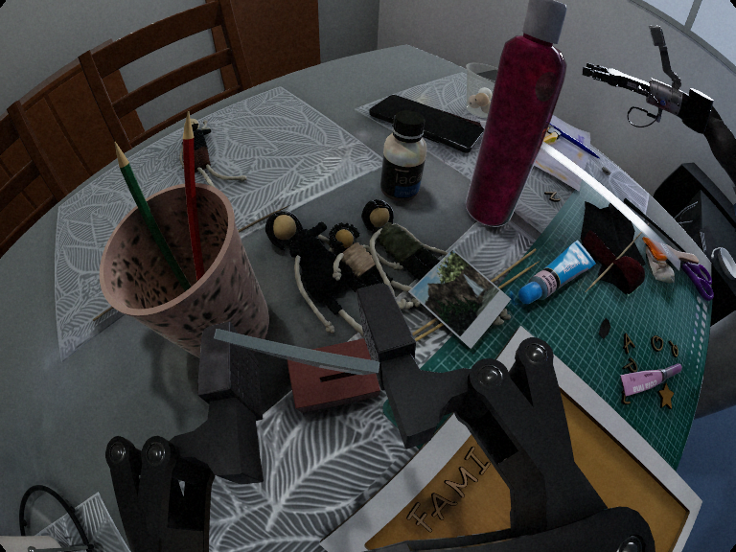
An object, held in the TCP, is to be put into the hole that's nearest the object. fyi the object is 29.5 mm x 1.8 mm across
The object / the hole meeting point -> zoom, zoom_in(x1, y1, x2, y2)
zoom_in(270, 280, 410, 420)
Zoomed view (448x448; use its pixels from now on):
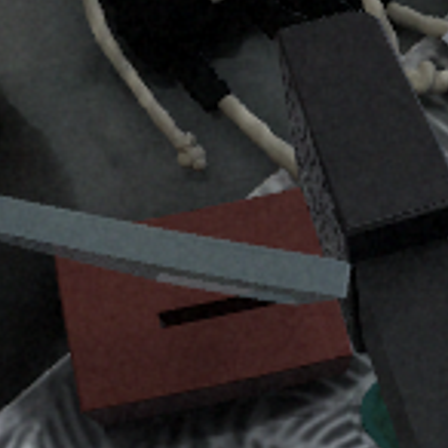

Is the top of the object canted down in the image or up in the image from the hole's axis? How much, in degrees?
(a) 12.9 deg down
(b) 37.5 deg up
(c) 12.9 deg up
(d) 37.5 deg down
a

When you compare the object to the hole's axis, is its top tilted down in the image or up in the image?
Down

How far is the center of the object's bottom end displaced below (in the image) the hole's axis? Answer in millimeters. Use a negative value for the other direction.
-2

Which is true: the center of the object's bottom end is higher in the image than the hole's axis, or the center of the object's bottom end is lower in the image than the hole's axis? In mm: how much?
2 mm higher

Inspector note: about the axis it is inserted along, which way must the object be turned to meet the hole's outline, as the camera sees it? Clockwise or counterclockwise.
counterclockwise

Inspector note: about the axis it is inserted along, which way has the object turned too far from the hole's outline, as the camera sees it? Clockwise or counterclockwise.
clockwise

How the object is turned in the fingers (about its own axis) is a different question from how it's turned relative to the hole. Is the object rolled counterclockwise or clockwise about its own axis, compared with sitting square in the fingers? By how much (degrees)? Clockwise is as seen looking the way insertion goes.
24.9 deg clockwise

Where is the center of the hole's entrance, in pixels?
(229, 305)

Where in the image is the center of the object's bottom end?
(227, 289)

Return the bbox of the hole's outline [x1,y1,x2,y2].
[157, 282, 302, 328]

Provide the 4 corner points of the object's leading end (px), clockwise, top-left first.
(162, 273), (294, 296), (293, 305), (160, 281)

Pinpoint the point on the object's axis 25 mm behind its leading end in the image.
(220, 287)

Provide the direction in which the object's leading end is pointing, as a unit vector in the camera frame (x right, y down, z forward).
[-0.03, 0.31, 0.95]

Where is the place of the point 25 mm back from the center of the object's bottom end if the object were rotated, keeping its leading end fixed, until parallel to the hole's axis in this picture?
(221, 258)

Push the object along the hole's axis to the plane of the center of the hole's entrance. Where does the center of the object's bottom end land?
(228, 295)

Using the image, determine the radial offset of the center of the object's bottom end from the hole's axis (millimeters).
2
